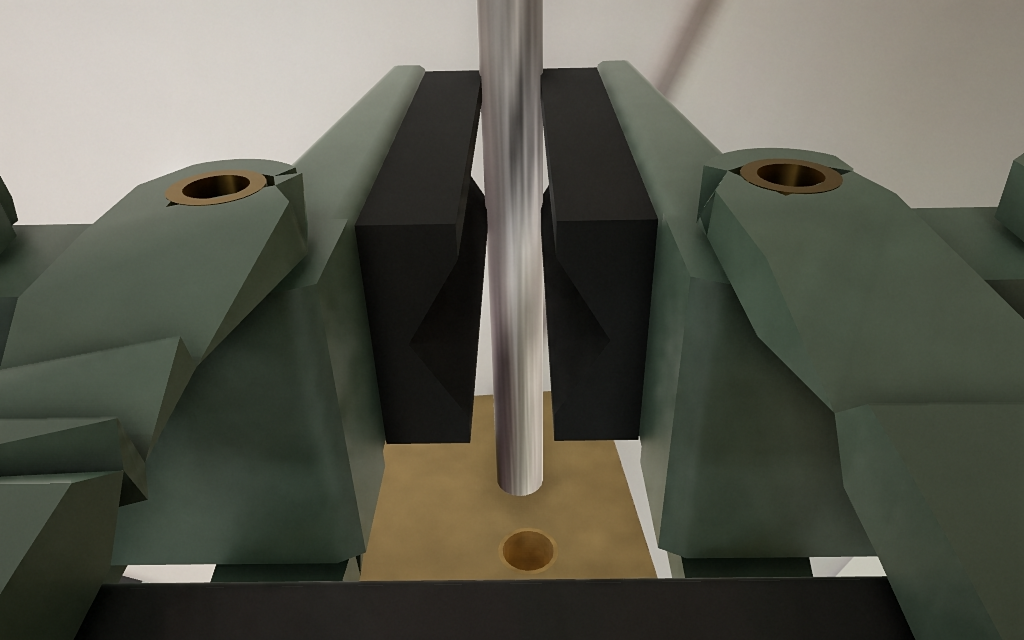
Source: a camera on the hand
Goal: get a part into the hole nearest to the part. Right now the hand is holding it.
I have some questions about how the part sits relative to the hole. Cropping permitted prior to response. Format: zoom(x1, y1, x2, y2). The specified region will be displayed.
zoom(390, 290, 720, 620)
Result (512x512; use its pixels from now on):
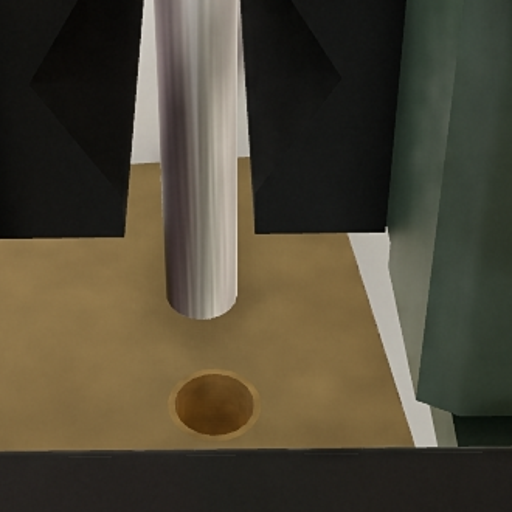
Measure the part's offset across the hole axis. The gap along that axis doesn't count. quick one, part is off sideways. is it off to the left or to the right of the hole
to the left
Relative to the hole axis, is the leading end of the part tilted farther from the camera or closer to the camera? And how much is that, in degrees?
farther, 1°
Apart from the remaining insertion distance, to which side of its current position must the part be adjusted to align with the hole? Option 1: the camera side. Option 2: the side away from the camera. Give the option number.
1
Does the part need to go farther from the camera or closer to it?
Closer to the camera, by 4 mm.
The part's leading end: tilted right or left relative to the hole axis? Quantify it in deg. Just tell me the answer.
0°
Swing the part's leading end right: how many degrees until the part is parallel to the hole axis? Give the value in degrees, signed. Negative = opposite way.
0
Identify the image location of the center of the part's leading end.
[201, 295]
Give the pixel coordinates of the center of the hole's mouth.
[214, 403]
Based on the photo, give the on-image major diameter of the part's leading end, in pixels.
71 px
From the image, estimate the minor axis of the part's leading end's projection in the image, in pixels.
50 px
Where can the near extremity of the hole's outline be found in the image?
[214, 435]
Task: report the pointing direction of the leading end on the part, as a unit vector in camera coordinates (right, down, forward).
[0.02, 0.86, 0.51]
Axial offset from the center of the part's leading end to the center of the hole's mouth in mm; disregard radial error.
14 mm
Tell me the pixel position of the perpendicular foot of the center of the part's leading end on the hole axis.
[214, 318]
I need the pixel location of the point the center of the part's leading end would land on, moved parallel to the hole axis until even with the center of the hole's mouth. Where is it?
[202, 380]
